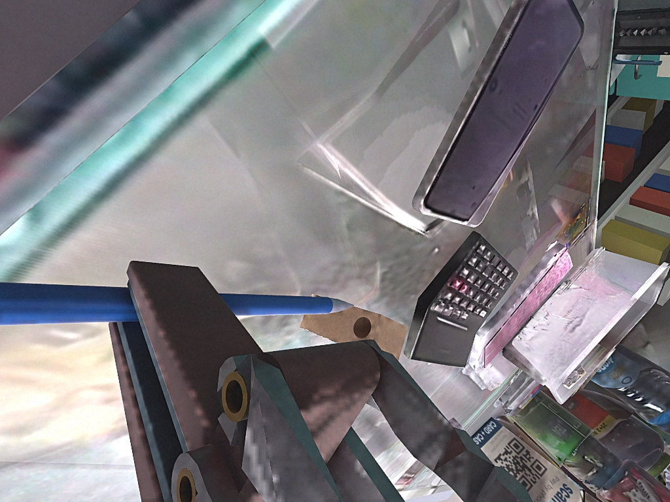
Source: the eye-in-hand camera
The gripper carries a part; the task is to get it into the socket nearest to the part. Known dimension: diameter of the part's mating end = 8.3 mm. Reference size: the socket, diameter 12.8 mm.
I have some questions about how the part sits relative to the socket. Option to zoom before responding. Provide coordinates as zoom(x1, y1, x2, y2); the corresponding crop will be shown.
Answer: zoom(310, 260, 420, 370)
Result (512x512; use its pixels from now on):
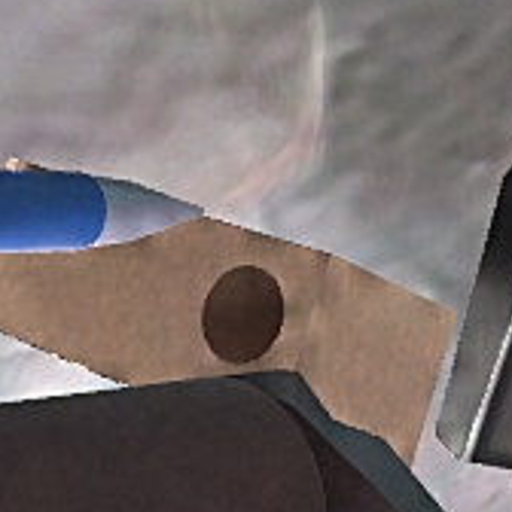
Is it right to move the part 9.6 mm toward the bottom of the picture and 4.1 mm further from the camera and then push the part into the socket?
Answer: No. Swing the part's rear end 15 degrees toward the top of the picture and 4 degrees further from the camera, pivoting on its leading end. Then make that move, and push it straight in.
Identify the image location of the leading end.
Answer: [201, 211]
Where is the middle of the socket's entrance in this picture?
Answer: [242, 314]
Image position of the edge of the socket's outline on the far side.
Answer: [206, 297]
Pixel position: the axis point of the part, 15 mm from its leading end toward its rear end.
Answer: [119, 211]
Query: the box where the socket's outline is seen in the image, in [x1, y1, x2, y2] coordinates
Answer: [202, 265, 284, 364]
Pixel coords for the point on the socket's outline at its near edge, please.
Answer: [280, 331]
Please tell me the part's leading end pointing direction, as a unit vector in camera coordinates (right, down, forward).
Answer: [0.65, 0.13, 0.75]
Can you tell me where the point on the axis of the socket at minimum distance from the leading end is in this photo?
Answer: [146, 276]
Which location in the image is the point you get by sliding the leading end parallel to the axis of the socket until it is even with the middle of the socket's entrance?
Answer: [293, 254]
